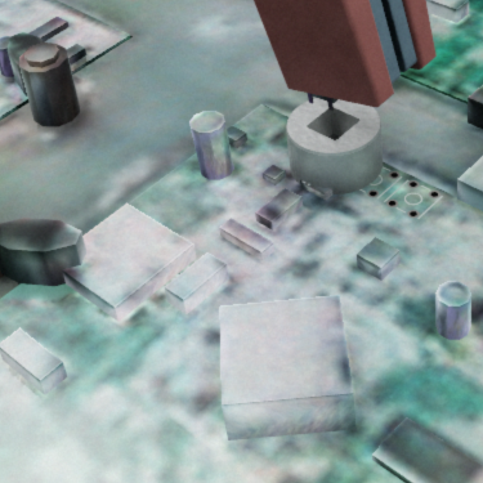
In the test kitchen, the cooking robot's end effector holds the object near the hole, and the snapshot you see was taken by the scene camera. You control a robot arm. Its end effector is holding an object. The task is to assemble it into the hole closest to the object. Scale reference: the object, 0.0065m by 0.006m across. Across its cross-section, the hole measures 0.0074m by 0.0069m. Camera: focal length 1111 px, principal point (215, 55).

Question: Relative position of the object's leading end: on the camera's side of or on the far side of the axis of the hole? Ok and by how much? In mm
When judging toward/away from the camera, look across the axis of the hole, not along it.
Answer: 0 mm
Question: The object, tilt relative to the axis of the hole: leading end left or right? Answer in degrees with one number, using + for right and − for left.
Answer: 5
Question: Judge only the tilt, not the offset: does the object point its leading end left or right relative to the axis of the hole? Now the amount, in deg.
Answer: 5° right
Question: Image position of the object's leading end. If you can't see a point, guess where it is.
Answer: (332, 97)
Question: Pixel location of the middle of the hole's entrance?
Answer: (333, 123)
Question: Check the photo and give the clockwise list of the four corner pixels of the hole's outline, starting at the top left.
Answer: (305, 126), (331, 106), (361, 119), (335, 140)
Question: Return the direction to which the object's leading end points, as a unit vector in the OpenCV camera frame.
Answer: [0.20, 0.83, 0.52]
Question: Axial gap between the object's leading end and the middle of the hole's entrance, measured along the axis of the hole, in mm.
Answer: 6 mm
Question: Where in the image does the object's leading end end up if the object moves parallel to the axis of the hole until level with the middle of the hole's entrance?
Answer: (333, 123)
